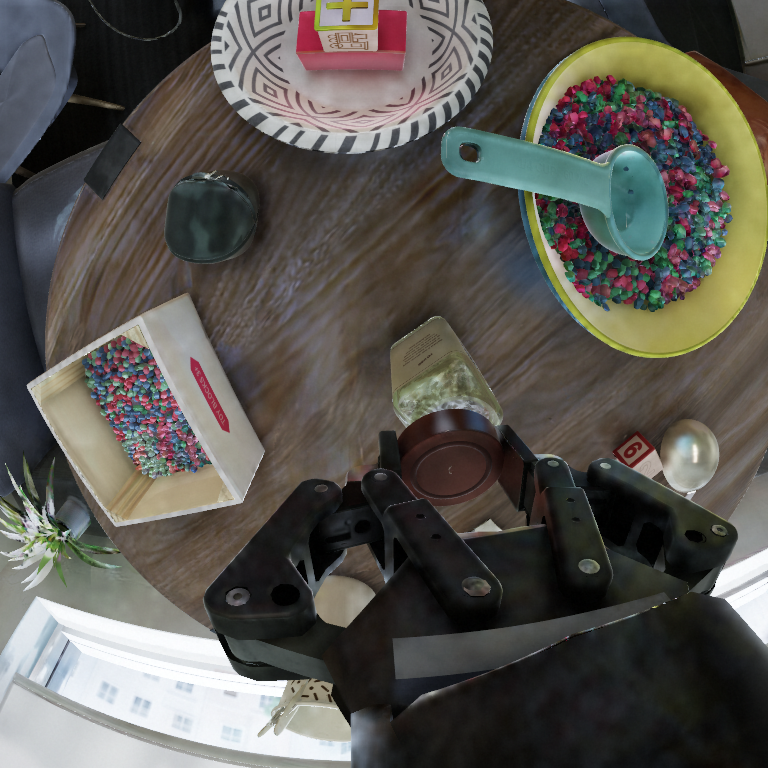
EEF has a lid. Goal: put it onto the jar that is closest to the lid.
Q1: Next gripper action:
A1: Swing the lid's back end 11° nearer to the camera, pivoting on its leading end. Move the lid 6 mm to the right and 1 mm nearer to the camera. Then push it straight on.
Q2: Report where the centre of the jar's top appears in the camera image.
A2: (457,435)
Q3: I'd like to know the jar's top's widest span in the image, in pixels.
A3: 88 px
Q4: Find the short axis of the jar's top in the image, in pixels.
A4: 74 px
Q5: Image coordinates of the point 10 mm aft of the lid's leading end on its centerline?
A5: (450,467)
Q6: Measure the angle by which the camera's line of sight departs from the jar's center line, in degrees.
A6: 33°
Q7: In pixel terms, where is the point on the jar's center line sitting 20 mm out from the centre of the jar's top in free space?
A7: (466,462)
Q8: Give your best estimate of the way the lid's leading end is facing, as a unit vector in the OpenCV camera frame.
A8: [-0.05, -0.57, 0.82]
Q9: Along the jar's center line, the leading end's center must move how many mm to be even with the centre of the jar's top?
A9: 6 mm
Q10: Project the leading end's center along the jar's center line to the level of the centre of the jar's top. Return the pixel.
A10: (444,442)
